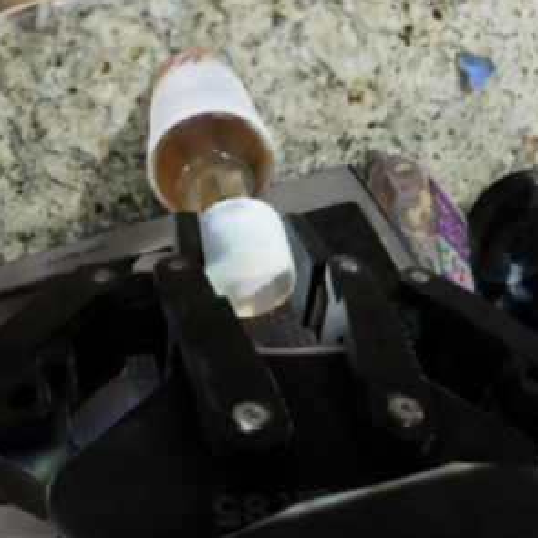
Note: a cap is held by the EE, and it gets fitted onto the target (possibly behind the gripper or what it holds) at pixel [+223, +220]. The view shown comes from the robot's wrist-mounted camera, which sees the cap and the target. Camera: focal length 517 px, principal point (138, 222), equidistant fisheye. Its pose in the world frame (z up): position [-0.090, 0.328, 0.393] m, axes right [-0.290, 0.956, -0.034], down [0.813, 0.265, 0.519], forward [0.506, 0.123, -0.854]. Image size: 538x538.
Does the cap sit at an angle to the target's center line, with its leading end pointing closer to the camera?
Yes
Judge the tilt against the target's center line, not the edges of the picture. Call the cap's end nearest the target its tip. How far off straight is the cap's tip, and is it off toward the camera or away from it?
8°, toward the camera
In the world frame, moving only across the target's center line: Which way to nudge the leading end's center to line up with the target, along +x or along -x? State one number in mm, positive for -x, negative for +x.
-16.2
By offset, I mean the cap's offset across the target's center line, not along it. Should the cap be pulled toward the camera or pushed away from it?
pushed
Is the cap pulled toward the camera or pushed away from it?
pulled
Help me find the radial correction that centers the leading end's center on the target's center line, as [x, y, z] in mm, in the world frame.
[16.2, 5.4, 0.0]
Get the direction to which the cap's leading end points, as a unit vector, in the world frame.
[-0.14, -0.04, -0.99]
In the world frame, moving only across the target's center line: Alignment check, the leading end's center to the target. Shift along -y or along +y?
+y
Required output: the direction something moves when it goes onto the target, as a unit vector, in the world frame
[0.00, 0.00, -1.00]
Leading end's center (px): (237, 234)
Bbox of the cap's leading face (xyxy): [192, 197, 282, 267]
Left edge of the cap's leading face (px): (192, 242)
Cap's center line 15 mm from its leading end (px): (242, 266)
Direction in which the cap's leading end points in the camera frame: [0.04, -0.64, 0.77]
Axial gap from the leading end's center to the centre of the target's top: 36.9 mm
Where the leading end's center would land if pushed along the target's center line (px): (225, 183)
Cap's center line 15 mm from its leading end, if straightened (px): (244, 260)
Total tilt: 9 degrees
